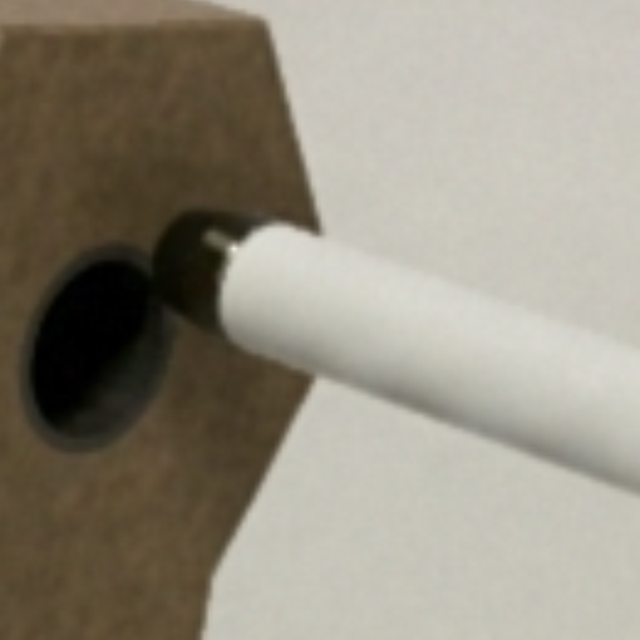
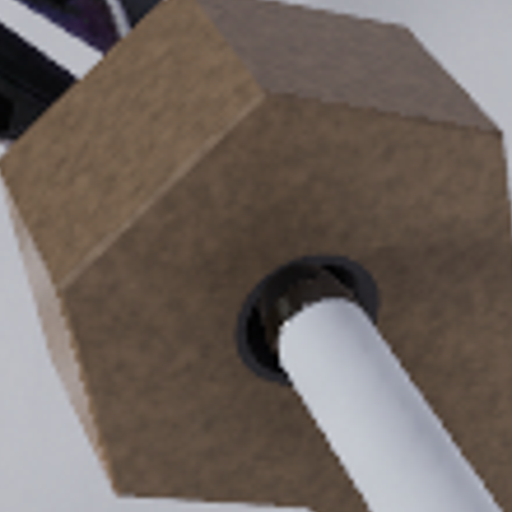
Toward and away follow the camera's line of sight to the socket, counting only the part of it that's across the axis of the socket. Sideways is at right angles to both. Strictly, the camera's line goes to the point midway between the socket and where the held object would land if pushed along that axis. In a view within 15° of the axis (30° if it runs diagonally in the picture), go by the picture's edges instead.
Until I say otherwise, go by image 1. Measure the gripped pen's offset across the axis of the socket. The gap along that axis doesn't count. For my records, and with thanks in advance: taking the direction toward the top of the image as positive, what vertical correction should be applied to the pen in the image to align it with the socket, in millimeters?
-8 mm
